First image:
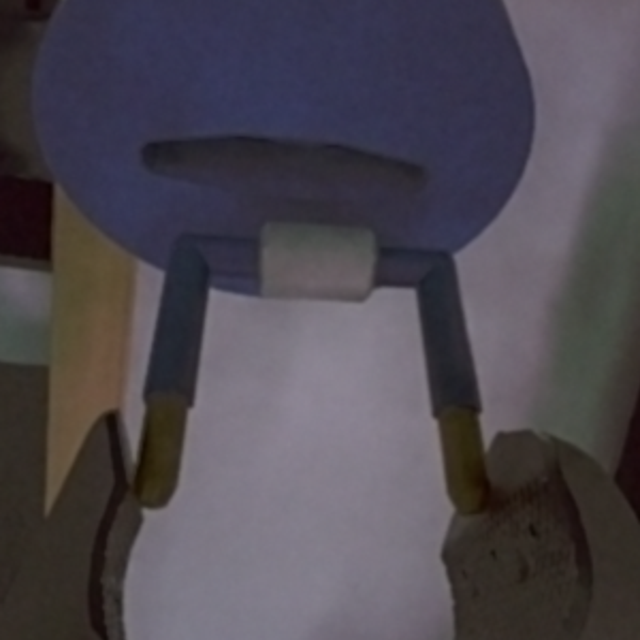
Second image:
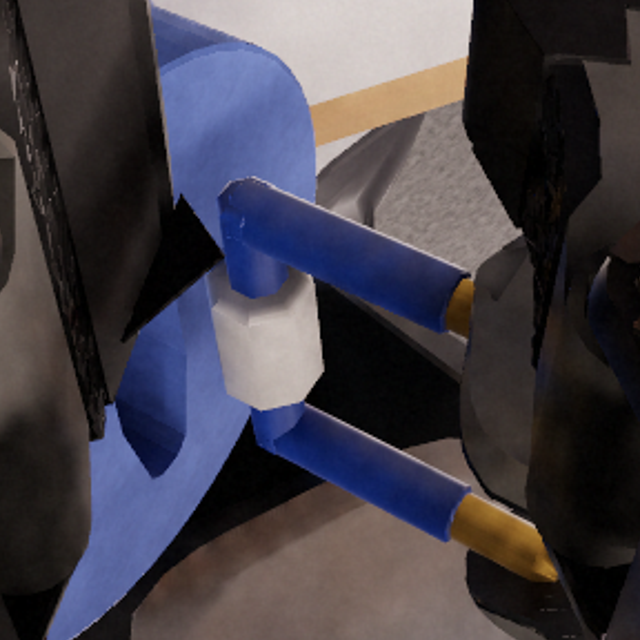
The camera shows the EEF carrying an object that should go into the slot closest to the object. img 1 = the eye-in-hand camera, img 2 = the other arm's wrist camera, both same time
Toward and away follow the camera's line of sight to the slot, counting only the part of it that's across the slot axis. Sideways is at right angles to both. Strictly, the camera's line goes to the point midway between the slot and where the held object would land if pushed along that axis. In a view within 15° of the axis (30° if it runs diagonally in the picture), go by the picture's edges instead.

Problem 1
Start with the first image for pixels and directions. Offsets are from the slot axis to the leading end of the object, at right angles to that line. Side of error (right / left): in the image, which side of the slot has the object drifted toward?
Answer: Right

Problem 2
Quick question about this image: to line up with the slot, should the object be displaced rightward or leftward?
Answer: It should be displaced leftward.

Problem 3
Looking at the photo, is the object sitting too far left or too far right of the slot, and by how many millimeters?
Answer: Too far right, 7.8 mm

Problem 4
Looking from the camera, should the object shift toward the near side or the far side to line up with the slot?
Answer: Near side

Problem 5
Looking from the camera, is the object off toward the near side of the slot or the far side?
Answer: Far side
